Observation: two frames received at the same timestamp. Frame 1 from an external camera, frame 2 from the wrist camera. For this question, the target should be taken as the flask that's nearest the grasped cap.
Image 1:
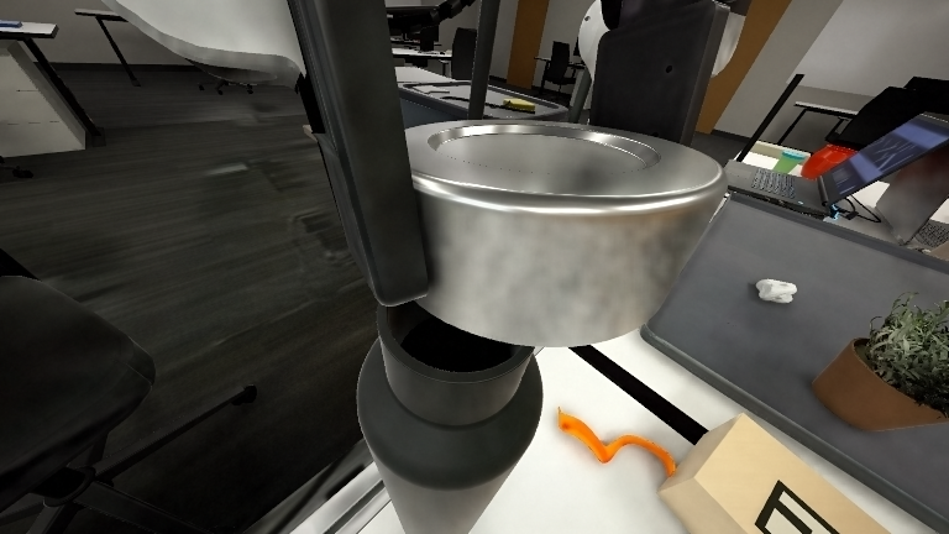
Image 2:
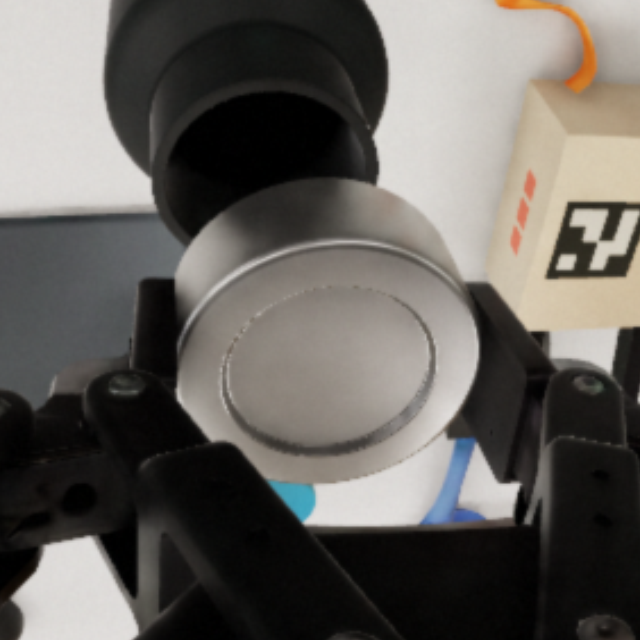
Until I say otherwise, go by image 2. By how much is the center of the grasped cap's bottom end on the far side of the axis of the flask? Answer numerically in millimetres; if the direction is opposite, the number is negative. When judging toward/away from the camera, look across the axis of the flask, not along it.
12
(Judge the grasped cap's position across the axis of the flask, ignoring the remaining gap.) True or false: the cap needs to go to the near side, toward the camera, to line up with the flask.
True
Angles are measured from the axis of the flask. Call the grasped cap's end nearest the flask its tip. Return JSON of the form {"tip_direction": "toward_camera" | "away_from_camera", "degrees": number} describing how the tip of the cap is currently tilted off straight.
{"tip_direction": "away_from_camera", "degrees": 7}
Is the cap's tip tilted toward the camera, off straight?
No.
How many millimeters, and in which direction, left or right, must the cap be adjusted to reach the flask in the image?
5 mm, left
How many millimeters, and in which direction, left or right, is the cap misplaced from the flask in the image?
5 mm, right
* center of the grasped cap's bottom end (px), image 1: x=521, y=246
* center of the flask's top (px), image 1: x=461, y=305
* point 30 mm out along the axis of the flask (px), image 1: x=470, y=218
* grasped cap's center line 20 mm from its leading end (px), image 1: x=535, y=152
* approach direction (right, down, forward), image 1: [-0.10, 0.76, 0.65]
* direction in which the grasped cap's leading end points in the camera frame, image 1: [-0.03, 0.82, 0.58]
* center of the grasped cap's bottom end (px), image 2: x=314, y=306
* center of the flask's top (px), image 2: x=266, y=181
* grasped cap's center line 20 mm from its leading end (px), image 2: x=328, y=371
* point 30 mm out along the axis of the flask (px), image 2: x=283, y=273
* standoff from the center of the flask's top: 27 mm
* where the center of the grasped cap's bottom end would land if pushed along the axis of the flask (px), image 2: x=296, y=222
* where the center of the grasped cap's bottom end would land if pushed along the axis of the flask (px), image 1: x=501, y=322
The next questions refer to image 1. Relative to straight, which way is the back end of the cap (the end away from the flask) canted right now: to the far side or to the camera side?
Far side
